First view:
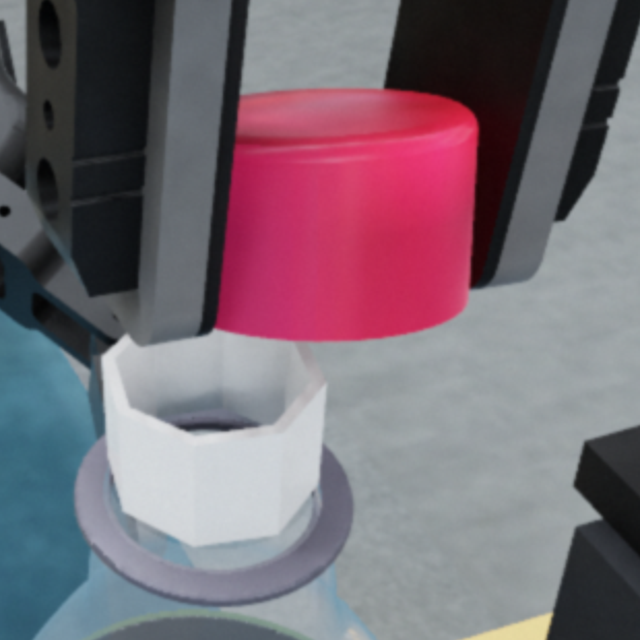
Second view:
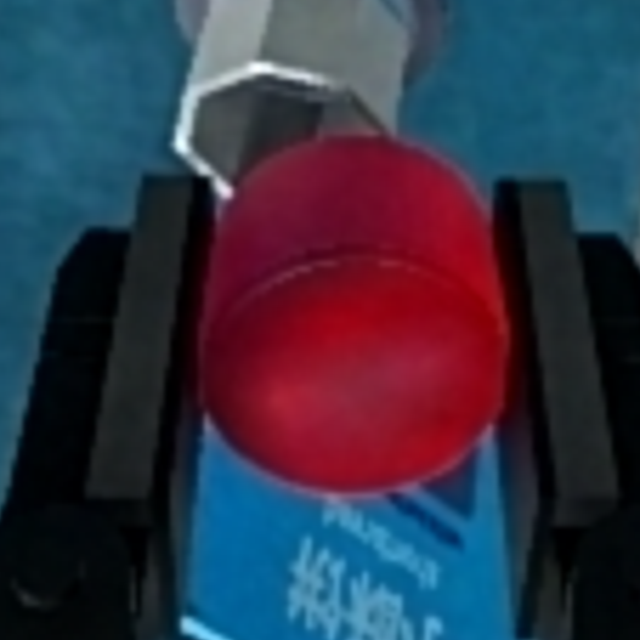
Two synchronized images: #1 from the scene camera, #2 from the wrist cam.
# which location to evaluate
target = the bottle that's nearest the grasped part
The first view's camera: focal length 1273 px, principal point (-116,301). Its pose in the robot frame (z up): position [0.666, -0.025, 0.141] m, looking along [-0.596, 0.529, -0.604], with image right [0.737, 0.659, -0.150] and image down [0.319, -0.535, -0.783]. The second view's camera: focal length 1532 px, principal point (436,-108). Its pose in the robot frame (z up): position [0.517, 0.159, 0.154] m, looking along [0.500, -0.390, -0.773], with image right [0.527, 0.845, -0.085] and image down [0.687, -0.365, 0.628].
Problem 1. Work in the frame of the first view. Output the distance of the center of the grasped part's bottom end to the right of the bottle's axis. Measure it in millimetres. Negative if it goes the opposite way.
+10.1
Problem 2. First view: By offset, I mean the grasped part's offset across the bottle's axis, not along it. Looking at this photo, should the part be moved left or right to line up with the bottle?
It should be moved left.
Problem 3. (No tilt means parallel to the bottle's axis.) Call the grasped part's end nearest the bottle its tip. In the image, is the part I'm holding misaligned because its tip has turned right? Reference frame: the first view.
Yes
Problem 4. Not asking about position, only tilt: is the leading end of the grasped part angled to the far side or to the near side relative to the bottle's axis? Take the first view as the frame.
Near side
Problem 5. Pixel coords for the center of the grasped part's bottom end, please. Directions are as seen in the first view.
(311,292)
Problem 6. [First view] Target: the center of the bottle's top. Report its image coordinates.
(211,369)
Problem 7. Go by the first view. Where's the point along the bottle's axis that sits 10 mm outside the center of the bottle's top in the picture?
(211,299)
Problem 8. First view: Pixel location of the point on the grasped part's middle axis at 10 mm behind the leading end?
(313,198)
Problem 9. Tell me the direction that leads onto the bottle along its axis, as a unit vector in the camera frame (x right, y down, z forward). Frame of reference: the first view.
[0.15, 0.78, 0.60]
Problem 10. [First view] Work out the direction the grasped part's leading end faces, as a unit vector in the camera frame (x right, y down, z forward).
[0.09, 0.95, 0.31]
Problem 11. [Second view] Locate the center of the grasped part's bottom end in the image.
(352,259)
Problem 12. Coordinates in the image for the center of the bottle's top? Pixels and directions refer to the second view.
(282,141)
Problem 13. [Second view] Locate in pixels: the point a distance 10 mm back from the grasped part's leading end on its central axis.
(353,318)
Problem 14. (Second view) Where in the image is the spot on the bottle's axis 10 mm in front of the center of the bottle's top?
(267,214)
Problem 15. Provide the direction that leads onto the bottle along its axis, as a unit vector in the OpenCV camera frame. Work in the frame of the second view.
[0.09, -0.63, 0.77]
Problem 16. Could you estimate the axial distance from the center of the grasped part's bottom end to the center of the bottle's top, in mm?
11.2
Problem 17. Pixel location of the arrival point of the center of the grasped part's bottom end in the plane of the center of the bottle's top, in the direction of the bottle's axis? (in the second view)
(365,177)
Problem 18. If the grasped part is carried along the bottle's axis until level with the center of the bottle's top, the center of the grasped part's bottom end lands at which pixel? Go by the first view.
(306,372)
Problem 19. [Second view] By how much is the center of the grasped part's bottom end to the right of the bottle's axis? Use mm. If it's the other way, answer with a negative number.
+9.5
